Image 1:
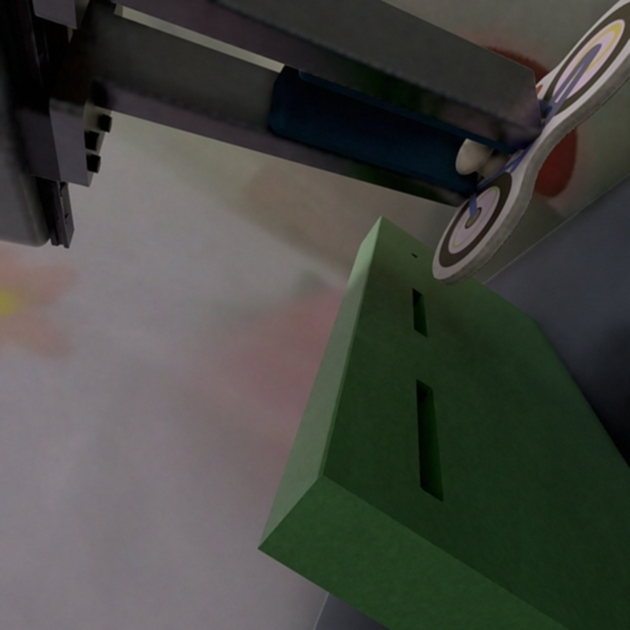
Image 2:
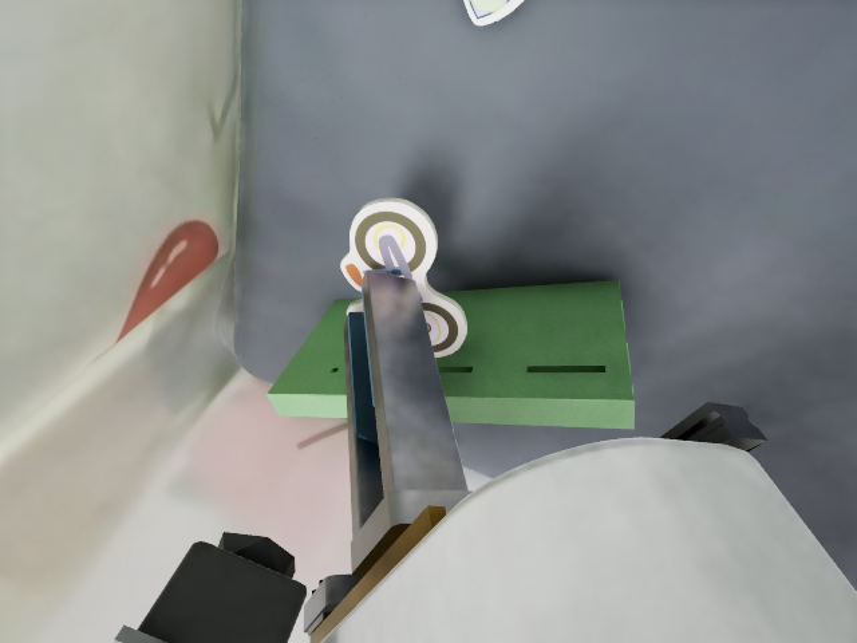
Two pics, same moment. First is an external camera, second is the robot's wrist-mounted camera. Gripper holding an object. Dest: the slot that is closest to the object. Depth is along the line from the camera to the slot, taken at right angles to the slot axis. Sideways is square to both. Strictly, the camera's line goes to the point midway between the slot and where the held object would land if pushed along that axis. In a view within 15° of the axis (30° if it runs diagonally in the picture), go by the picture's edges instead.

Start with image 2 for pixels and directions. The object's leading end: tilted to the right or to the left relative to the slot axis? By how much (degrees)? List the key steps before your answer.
Leading end at (438,355)
50 mm back along its center line: (404,251)
If it were straight, that would be at (407,250)
The difference has a component of 3.0 px to the left
At about 2.78 px/mm, that's 3.0 / 2.78 = 1.1 mm
Its tail end leans asin(1.1 / 50) = 1° that way, so its leading end points to the right
Final answer: right, 1 degree
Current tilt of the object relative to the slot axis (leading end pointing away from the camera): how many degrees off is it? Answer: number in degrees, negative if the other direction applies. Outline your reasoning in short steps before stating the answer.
Leading end at (438,355)
50 mm back along its center line: (404,251)
If it were straight, that would be at (407,250)
The difference has a component of 0.4 px nearer to the camera
At about 1.16 px/mm, that's 0.4 / 1.16 = 0.3 mm
Its tail end leans asin(0.3 / 50) = 0° that way
Final answer: 0
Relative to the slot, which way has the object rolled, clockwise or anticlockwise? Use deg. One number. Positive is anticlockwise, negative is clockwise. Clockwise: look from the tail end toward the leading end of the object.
6
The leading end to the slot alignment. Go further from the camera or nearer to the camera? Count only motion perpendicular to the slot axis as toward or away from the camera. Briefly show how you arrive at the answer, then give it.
Image 2: leading end at (438,355), slot at (439,369)
Image 1: leading end at (437,278), slot at (419,310)
Let g be the gap along the axis, d the offset away from image 2's camera, and s the offset to the right in image 2
s ≈ 1.6 mm
In image 2 it looks 5.8 mm out along the axis: 0.77 g + 0.64 d = 5.8
In image 1 it looks -1.4 mm across the axis (right is positive): 0.77 d + 0.63 s = -1.4
Solving: g = 10.1 mm, d = -3.1 mm
Final answer: further
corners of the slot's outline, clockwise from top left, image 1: (412,287), (423,295), (427,338), (414,329)
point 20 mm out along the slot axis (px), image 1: (469,248)
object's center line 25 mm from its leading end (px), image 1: (504,191)
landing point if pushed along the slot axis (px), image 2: (444,373)
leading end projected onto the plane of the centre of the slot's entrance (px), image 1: (412,309)
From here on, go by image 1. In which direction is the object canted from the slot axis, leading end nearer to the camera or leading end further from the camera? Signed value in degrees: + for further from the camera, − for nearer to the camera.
-1
